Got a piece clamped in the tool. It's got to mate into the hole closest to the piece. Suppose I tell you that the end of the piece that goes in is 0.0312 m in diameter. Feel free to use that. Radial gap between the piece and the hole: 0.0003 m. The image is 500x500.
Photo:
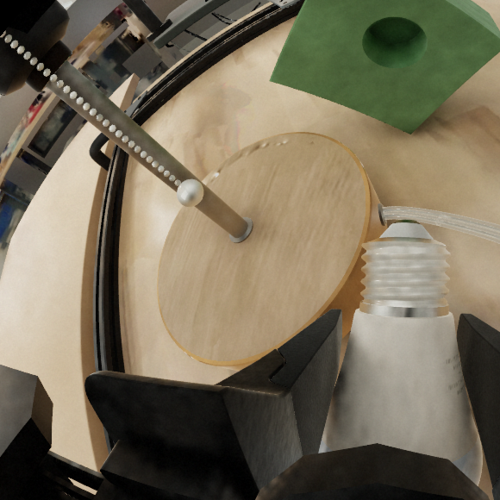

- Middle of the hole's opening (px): (394, 43)
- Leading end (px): (406, 220)
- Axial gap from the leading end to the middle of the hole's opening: 108.3 mm
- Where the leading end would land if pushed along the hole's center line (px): (401, 47)
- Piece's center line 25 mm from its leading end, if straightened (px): (407, 299)
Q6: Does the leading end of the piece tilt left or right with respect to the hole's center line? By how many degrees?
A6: Right, 1 deg
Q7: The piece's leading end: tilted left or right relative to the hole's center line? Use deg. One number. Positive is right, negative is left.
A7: 1
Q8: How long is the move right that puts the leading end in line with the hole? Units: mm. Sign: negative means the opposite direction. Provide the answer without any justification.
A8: -3.2
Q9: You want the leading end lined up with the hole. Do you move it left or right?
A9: Left
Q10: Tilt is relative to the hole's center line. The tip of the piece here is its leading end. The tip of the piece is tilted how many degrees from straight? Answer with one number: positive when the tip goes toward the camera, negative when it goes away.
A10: +23°
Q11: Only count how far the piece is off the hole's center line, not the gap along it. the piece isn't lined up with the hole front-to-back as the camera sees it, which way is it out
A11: back, away from the camera
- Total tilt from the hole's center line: 23 deg
